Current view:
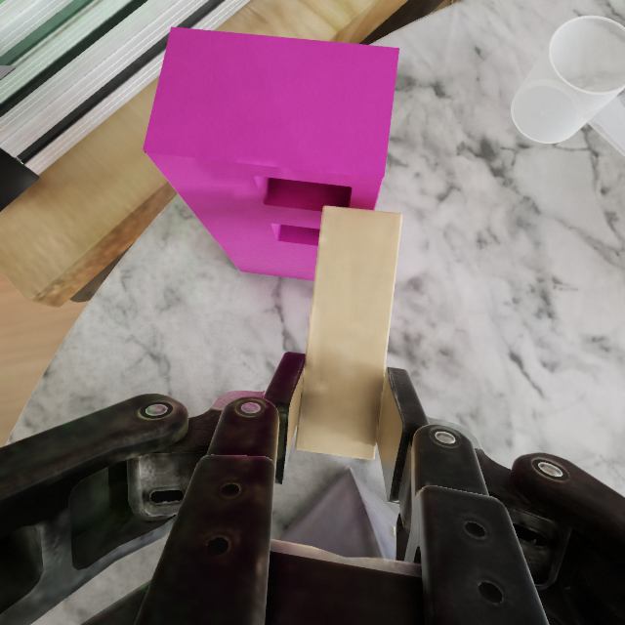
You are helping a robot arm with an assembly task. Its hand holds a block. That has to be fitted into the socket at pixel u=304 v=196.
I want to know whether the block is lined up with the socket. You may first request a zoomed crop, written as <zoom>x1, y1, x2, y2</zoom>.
<zoom>190, 90, 580, 480</zoom>
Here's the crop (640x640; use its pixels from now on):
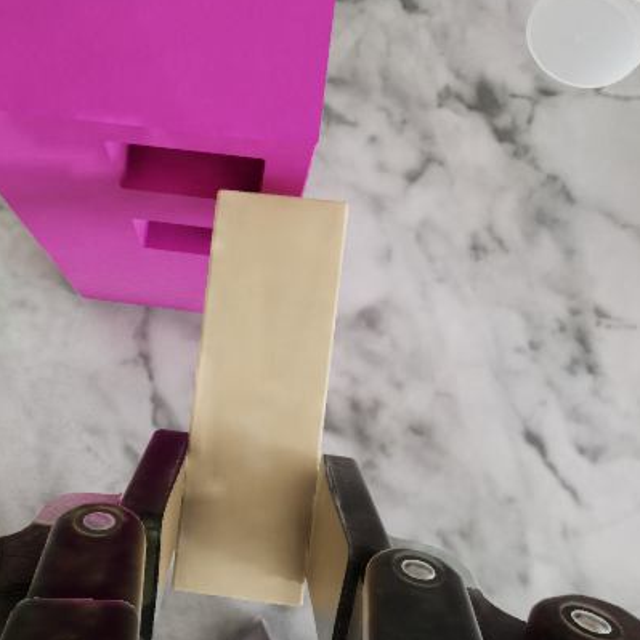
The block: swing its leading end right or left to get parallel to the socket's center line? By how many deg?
Right, 1 degree
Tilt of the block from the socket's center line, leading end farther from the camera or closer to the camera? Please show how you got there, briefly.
If it were straight, the block would be seen about 66° from end-on
It's seen about 75° from end-on
Its rear end leans 75 - 66 = 9° farther from the camera, so its leading end points closer to the camera
Answer: Closer
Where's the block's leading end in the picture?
(280, 205)
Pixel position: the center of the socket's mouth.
(187, 174)
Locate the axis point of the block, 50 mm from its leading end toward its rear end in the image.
(251, 458)
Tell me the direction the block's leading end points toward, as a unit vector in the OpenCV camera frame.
[0.12, -0.99, 0.01]
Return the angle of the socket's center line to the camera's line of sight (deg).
65 degrees
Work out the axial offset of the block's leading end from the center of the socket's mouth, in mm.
3.5 mm
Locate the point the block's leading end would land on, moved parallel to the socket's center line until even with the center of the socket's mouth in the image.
(282, 188)
